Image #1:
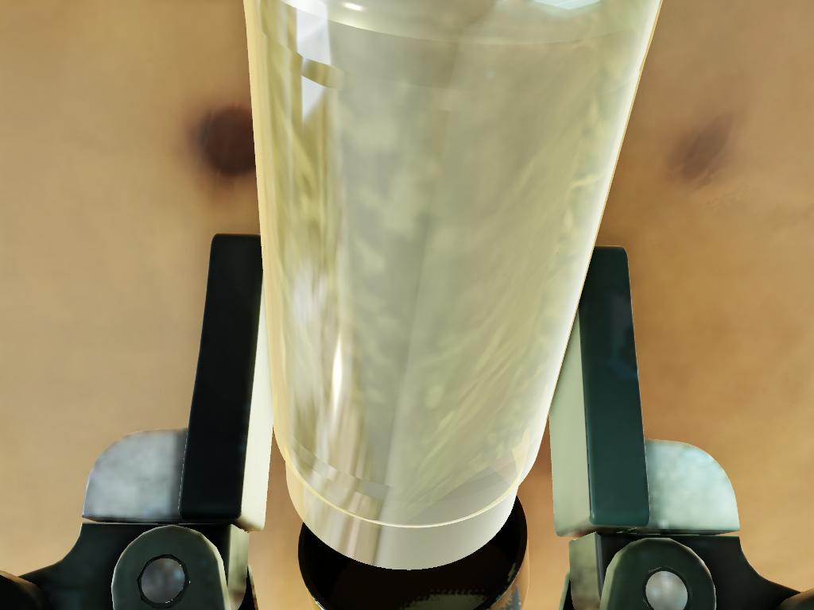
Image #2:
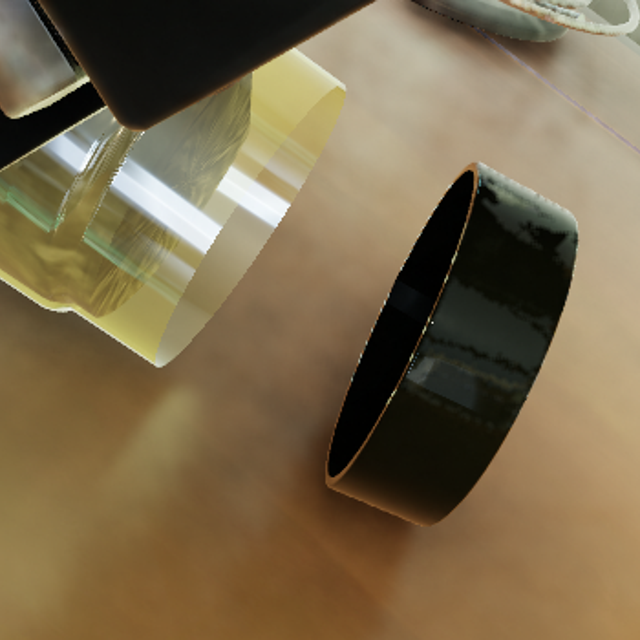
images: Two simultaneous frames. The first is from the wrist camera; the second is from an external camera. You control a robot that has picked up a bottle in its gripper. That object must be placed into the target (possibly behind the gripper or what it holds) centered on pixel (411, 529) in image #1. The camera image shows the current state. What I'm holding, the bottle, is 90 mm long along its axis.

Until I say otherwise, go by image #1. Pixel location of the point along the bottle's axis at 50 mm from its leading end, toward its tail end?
(426, 225)
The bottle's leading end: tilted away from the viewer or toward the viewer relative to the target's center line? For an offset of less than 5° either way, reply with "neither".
Away
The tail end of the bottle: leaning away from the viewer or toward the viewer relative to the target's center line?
Toward
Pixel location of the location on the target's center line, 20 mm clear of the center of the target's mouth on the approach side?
(397, 456)
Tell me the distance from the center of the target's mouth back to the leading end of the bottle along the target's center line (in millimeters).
20.4 mm
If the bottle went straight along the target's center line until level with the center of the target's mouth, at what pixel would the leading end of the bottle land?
(416, 540)
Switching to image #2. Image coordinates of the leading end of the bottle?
(252, 228)
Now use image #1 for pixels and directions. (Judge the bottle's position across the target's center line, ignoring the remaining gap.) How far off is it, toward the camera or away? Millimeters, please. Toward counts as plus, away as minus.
+2.7 mm
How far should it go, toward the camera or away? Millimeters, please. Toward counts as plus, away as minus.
-2.7 mm
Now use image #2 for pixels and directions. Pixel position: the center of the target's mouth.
(397, 324)
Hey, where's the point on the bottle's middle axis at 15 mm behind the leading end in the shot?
(142, 151)
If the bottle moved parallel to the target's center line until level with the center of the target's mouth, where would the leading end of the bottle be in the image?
(407, 304)
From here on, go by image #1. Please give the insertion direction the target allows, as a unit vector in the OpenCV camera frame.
[0.12, 0.81, 0.57]
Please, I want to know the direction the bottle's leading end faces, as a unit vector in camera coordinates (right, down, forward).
[-0.07, 0.76, 0.64]
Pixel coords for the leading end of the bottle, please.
(402, 465)
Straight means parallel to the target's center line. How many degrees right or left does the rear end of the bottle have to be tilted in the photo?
10° left.
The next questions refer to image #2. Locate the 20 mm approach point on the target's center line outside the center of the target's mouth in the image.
(246, 252)
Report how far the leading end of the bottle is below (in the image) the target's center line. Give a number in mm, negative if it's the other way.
-2.8
